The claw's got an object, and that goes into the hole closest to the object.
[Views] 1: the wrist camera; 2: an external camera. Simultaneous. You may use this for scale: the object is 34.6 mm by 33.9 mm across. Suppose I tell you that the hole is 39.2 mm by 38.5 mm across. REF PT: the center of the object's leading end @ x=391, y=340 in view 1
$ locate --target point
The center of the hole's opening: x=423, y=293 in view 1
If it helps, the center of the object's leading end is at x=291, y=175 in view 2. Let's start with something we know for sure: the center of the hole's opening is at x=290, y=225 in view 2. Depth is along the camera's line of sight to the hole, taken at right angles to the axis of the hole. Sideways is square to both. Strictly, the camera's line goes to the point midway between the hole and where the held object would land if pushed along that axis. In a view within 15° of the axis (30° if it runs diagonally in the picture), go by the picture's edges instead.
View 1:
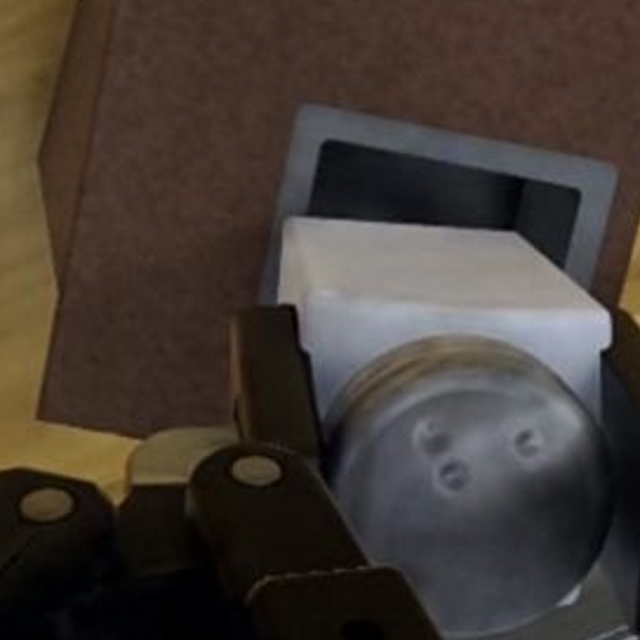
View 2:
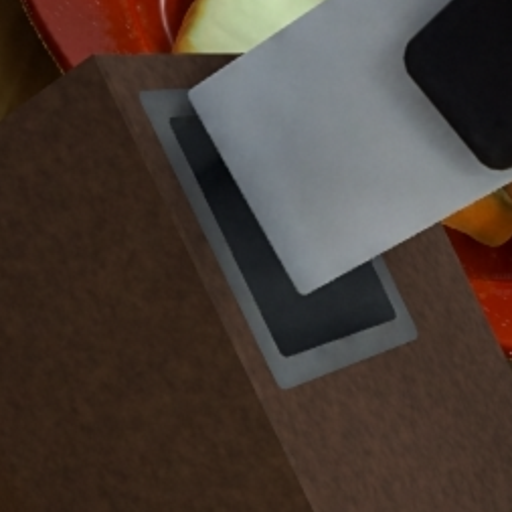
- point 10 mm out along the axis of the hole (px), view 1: x=433, y=309
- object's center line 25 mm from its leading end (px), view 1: x=413, y=388
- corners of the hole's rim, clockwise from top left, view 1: x=322, y=137, x=583, y=188, x=520, y=445, x=267, y=396
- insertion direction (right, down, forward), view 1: [0.02, -0.17, 0.99]
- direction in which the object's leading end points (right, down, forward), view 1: [0.03, -0.17, 0.98]
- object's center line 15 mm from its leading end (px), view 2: x=364, y=131
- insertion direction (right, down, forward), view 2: [-0.79, 0.36, 0.49]
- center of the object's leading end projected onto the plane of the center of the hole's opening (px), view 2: x=281, y=181
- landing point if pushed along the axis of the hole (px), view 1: x=389, y=337

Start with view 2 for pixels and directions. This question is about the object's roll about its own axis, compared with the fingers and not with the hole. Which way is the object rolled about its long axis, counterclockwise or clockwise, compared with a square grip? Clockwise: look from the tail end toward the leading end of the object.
clockwise

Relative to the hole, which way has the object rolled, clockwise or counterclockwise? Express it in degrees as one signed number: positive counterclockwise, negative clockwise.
+7

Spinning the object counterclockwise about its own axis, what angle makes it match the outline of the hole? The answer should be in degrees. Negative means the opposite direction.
-7

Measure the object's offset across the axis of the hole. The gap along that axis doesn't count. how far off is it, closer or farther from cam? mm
farther, 4.7 mm

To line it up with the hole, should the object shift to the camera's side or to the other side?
the camera's side

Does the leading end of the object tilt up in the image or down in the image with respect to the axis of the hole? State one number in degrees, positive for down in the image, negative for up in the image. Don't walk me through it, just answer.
0

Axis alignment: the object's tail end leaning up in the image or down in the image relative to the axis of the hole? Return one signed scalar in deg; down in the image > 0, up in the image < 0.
0

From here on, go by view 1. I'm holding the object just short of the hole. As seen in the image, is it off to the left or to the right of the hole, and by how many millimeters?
To the left, 7.4 mm

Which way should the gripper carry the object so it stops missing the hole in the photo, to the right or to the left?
It should carry it to the right.
